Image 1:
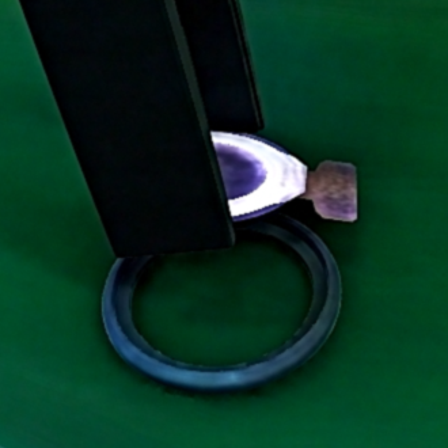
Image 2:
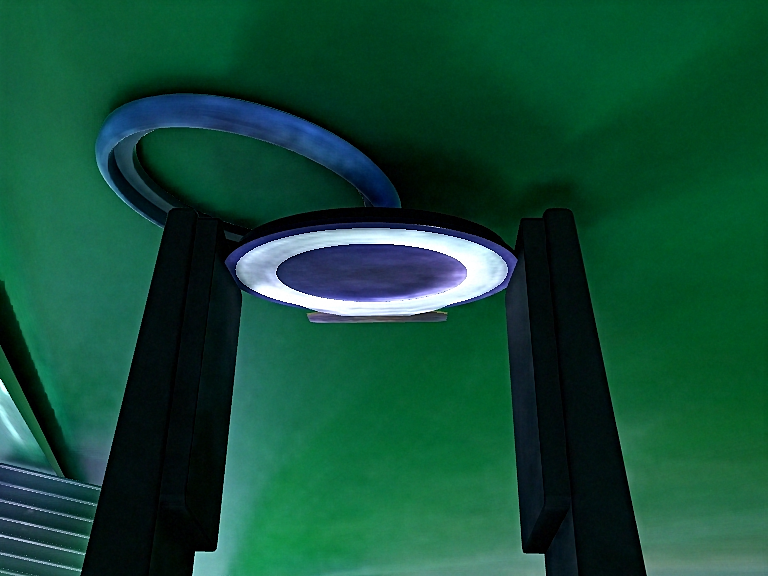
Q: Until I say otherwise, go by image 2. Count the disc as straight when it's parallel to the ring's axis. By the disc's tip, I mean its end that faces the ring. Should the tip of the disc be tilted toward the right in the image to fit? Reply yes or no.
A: yes
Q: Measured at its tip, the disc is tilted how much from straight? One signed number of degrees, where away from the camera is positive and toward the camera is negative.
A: -3.2°
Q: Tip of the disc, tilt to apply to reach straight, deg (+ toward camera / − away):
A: -3.2°
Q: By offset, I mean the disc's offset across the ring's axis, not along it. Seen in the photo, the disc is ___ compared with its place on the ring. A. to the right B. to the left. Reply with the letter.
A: A
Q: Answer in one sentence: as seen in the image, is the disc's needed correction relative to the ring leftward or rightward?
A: Its needed correction is leftward.
